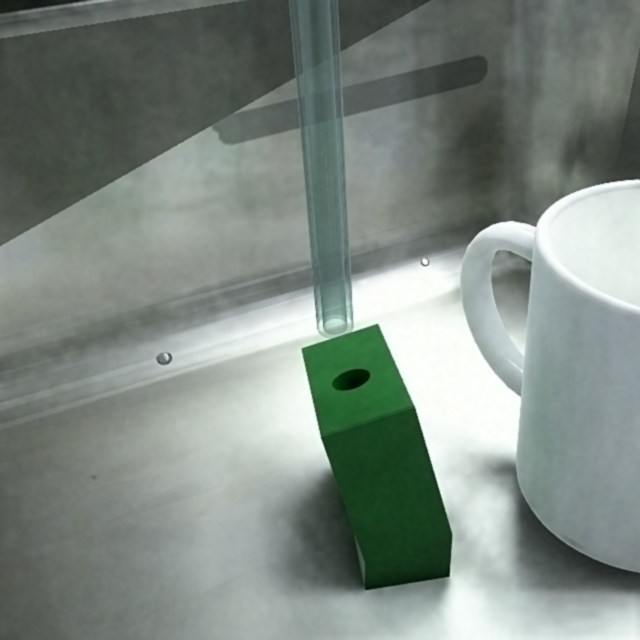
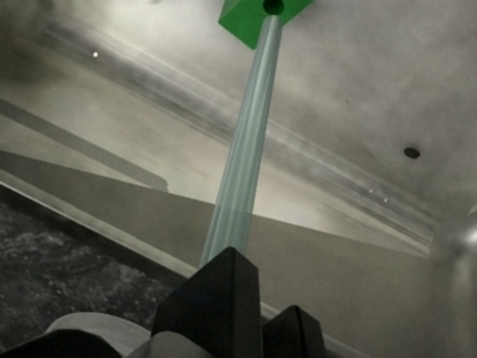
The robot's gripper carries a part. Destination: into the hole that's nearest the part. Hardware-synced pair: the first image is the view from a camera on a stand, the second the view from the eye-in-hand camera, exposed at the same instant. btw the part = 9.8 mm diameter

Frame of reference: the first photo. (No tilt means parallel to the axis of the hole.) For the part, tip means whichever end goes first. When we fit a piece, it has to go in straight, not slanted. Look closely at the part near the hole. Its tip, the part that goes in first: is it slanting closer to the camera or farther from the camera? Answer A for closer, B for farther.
B

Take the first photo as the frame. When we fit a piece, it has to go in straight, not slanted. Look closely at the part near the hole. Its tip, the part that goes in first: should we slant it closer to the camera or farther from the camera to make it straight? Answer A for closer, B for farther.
A

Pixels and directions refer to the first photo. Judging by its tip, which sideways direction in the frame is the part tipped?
Left

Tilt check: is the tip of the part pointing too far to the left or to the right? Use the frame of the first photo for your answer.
left

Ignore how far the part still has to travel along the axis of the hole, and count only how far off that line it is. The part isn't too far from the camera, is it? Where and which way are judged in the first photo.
No, it isn't.

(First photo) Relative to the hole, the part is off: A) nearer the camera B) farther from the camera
A
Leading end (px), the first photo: [335, 326]
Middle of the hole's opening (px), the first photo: [351, 379]
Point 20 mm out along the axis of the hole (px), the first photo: [331, 318]
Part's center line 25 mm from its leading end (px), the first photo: [330, 252]
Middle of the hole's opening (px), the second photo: [273, 6]
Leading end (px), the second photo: [272, 25]
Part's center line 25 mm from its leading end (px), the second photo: [269, 42]
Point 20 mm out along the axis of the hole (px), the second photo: [267, 31]
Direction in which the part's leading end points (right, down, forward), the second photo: [0.12, -0.54, 0.83]
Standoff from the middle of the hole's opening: 18.8 mm
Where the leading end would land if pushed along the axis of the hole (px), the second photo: [278, 1]
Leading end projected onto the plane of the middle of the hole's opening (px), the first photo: [354, 385]
